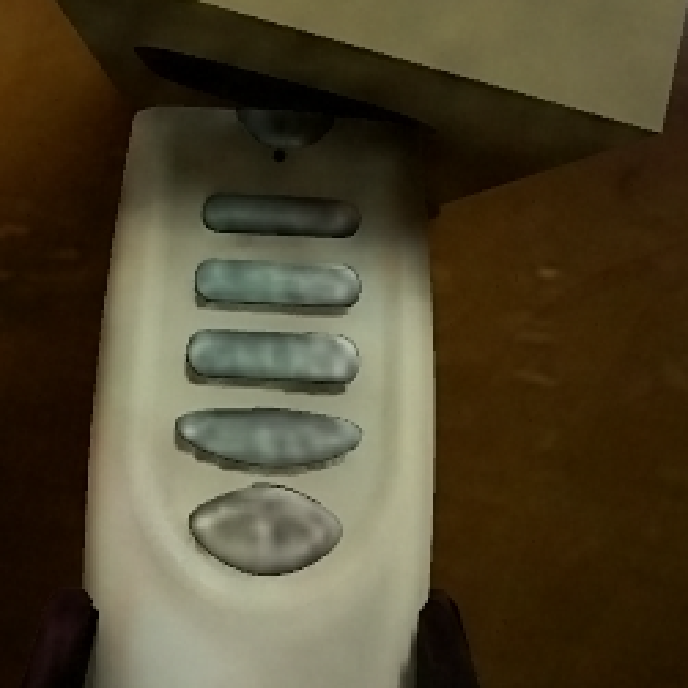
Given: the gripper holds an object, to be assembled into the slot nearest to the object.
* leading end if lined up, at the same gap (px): x=277, y=130
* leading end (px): x=277, y=129
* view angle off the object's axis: 68°
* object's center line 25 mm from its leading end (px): x=272, y=271
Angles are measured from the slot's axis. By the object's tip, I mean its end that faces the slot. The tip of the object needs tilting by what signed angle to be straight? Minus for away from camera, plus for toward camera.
+11°
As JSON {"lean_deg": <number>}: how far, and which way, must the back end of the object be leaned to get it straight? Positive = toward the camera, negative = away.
{"lean_deg": -11}
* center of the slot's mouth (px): x=285, y=99
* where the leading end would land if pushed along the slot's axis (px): x=286, y=99
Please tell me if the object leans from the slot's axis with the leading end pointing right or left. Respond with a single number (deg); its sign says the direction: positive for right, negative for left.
-12
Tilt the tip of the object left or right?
Right
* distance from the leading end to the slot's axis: 0.5 mm
